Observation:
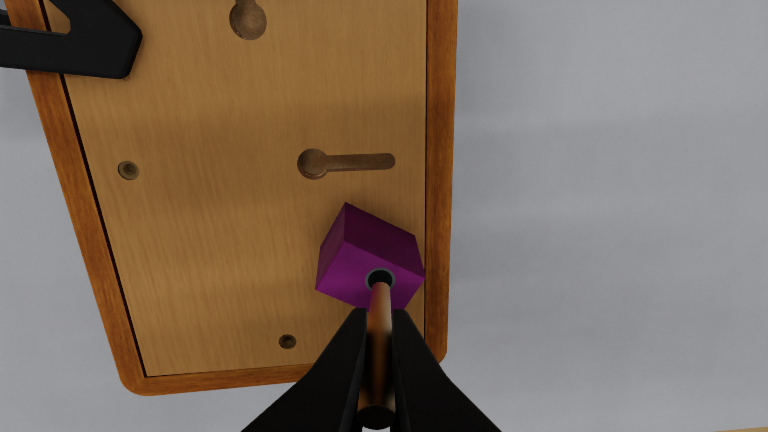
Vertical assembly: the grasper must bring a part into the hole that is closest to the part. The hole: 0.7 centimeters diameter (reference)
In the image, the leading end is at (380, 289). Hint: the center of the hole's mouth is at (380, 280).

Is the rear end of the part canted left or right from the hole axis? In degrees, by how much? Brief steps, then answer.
Leading end at (380, 289)
30 mm back along its center line: (377, 375)
If it were straight, that would be at (388, 367)
The difference has a component of 11.6 px left
At about 4.6 px/mm, that's 11.6 / 4.6 = 2.5 mm
Its rear end leans asin(2.5 / 30) = 5° that way, so its leading end points right
Answer: 5 degrees left
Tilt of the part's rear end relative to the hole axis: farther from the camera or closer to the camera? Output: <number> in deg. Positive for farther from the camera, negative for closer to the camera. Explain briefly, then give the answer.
If it were straight, the part would be seen about 34° from end-on
It's seen about 38° from end-on
Its rear end leans 38 - 34 = 4° farther from the camera, so its leading end points closer to the camera
Answer: 4
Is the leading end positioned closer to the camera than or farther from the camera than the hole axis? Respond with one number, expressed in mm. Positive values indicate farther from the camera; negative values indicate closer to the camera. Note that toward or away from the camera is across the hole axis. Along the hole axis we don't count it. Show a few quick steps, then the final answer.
Leading end at (380, 289), hole at (380, 280)
Gap along the axis ≈ 5.5 mm
Pushed straight in, it lands at (379, 278)
Its miss has a component of 2.3 px closer to the camera
Scale that way ≈ 2.98 px/mm
Offset = 2.3 / 2.98 = 0.8 mm
Answer: -0.8
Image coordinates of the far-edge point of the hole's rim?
(381, 291)
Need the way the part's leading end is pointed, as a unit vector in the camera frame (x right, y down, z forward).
[0.02, -0.49, 0.87]
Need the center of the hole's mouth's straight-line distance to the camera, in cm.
13.7 cm
